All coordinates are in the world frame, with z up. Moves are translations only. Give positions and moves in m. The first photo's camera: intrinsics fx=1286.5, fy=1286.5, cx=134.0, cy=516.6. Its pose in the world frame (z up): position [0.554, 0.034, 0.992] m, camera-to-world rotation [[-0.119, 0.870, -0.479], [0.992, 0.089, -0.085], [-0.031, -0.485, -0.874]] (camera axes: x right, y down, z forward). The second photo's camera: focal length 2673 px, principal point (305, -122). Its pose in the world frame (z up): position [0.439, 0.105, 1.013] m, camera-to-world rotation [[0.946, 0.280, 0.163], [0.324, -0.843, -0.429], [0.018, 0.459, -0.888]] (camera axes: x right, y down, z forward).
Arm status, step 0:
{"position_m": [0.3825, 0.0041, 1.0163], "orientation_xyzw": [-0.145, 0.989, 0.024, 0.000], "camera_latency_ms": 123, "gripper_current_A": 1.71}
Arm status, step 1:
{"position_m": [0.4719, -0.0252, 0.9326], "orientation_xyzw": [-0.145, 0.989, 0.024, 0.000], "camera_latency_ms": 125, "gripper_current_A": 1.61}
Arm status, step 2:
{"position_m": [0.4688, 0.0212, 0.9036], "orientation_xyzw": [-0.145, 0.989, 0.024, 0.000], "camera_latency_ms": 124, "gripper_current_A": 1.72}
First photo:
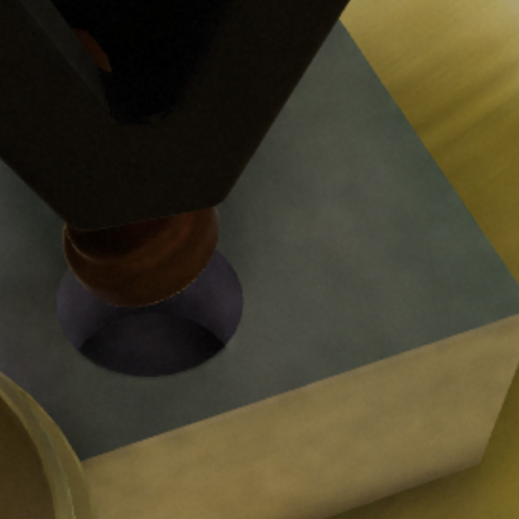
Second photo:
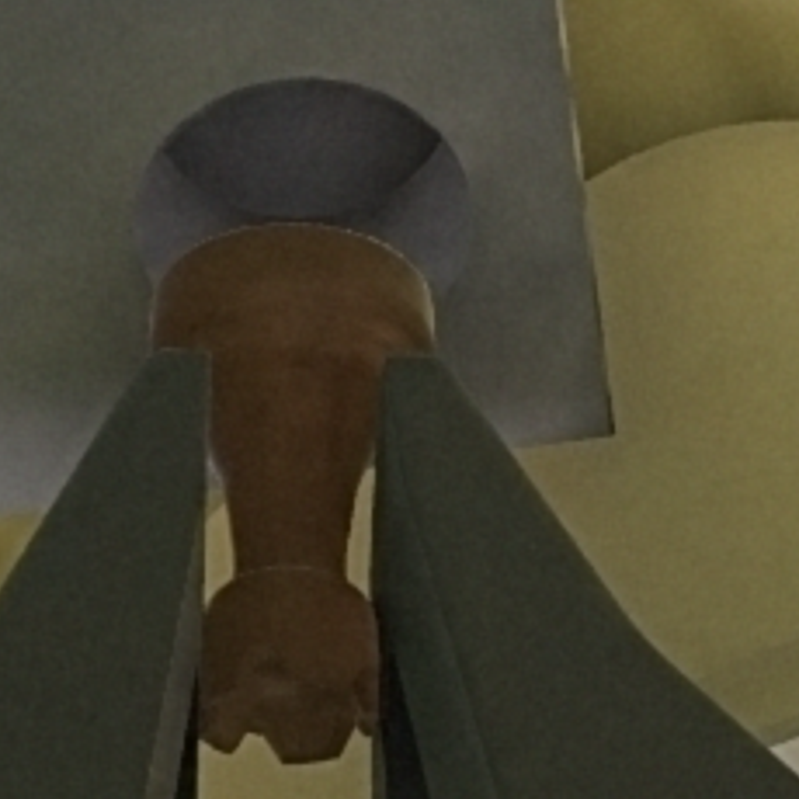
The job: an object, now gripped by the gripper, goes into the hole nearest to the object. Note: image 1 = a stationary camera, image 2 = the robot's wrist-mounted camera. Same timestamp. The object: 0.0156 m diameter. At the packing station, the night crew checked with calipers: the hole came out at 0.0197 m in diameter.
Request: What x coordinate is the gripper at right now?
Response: 0.4688 m
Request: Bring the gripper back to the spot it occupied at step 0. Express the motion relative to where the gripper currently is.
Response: [-0.0863, -0.0171, 0.1127]
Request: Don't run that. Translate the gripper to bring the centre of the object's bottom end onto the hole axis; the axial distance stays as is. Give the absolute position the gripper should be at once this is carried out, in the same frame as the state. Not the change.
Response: [0.4696, 0.0213, 0.9036]
